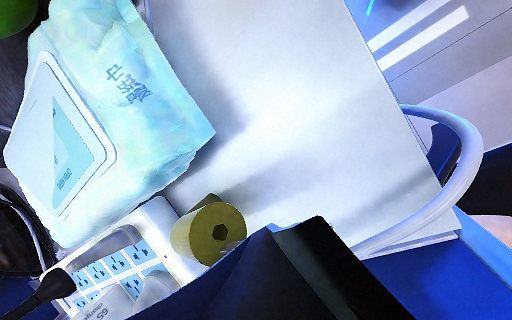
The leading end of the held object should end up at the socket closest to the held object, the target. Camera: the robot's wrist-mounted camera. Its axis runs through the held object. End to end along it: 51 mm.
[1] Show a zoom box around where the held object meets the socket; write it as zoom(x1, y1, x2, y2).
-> zoom(190, 200, 290, 300)
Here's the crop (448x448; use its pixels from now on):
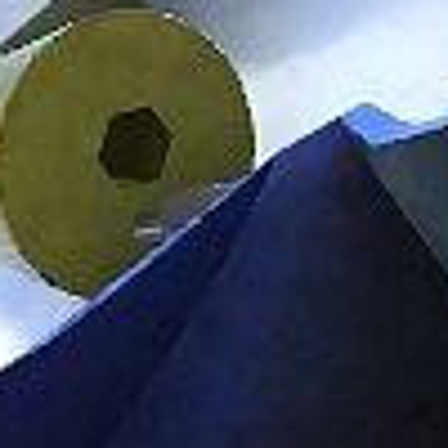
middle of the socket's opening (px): (135, 147)
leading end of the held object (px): (142, 228)
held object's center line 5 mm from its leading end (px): (177, 221)
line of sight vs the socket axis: 20°
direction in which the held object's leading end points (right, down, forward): [-0.78, 0.37, 0.50]
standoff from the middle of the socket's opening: 0.28 cm
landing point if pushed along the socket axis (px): (132, 226)
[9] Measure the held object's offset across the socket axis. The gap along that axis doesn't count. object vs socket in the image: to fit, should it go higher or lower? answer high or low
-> high
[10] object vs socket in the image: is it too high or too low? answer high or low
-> low
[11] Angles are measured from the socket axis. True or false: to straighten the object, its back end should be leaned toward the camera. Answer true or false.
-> true
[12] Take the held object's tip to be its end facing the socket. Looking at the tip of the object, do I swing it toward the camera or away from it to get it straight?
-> Away
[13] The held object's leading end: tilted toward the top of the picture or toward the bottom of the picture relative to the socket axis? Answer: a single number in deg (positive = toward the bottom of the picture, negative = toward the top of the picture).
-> +10
